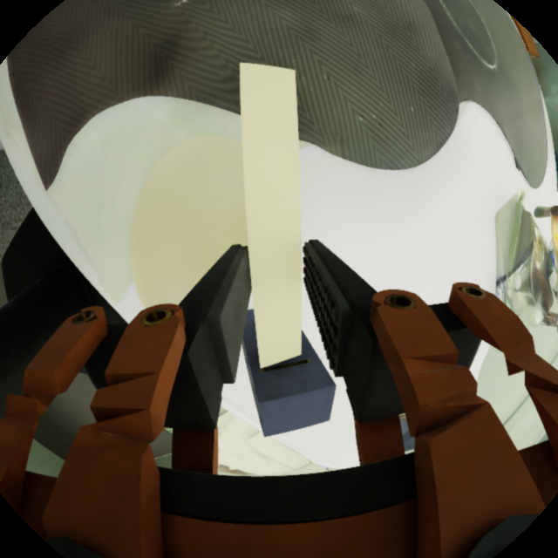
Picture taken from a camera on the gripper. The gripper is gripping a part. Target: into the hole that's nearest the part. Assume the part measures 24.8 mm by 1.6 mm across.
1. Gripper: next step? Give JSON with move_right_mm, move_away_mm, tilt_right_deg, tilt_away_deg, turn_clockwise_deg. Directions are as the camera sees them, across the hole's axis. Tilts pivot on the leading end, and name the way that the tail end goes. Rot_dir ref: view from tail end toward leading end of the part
{"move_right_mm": 2.6, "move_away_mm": -0.3, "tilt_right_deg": 0, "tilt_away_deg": 0, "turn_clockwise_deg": 11}
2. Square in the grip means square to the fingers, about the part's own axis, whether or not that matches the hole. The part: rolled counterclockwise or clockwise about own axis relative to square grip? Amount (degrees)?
24 deg counterclockwise
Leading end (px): (281, 361)
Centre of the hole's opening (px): (285, 365)
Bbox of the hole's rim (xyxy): [262, 359, 308, 371]
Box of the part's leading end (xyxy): [260, 353, 301, 368]
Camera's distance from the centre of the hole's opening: 14.0 cm
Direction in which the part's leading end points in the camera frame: [0.04, 0.92, 0.38]
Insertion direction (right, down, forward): [0.03, 0.92, 0.39]
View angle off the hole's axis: 47 deg
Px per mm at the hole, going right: 1.8
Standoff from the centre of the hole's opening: 3 mm
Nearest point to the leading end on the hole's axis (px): (285, 361)
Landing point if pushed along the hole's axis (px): (281, 365)
